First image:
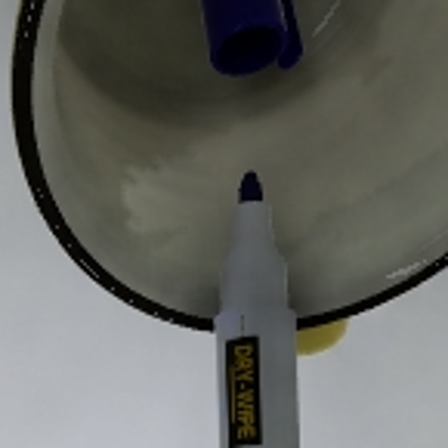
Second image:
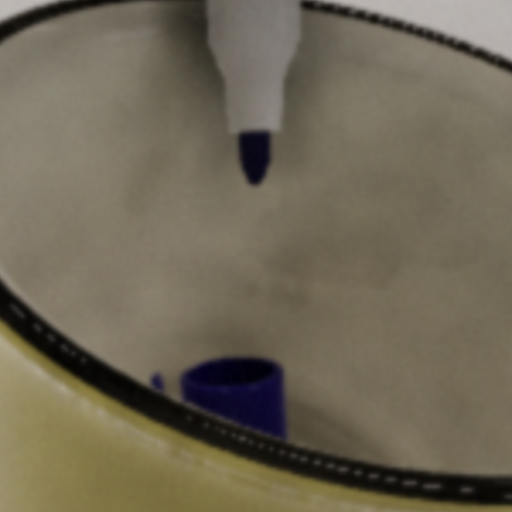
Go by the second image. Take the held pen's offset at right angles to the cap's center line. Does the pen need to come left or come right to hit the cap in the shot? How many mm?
Left, 5.7 mm

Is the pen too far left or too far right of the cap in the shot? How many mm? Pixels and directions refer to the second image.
Right, 5.7 mm

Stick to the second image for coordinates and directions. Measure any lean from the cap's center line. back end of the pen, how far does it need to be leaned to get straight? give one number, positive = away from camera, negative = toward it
-8°

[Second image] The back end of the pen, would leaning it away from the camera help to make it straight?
No

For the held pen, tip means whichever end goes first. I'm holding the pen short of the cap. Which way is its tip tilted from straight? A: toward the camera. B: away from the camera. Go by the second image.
A

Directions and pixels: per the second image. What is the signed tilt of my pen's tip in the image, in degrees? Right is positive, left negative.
-4°
